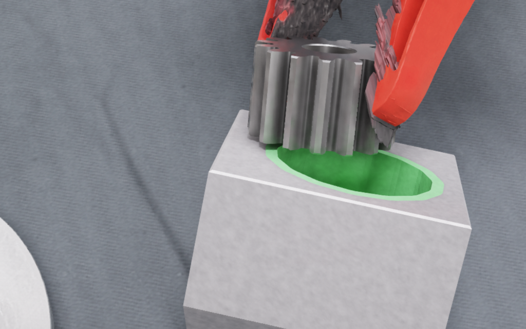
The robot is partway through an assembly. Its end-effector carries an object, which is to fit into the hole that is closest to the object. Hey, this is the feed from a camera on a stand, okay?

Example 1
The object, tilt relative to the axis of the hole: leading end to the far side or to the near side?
near side
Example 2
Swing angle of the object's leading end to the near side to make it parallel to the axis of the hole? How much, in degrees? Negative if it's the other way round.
-2
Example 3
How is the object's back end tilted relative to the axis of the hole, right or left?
left
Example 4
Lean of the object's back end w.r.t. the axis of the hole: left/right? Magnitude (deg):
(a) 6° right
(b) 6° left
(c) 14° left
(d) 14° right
b
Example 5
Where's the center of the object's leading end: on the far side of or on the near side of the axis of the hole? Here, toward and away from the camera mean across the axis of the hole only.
far side
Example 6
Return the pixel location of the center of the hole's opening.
x=354, y=166
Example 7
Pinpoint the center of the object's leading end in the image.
x=320, y=137
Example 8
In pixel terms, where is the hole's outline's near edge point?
x=350, y=190
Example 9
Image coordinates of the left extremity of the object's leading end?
x=246, y=129
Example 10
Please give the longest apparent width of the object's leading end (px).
147
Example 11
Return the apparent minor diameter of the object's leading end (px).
33
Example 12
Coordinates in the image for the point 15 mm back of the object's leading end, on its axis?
x=325, y=85
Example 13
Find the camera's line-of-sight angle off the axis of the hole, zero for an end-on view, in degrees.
74
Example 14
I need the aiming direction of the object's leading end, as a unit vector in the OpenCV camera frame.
[-0.09, 0.96, 0.25]
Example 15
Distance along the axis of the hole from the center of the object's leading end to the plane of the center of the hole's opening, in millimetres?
3.1 mm
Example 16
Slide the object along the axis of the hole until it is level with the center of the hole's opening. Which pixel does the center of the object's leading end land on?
x=318, y=147
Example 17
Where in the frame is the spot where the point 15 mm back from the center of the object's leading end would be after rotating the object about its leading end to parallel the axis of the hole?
x=331, y=87
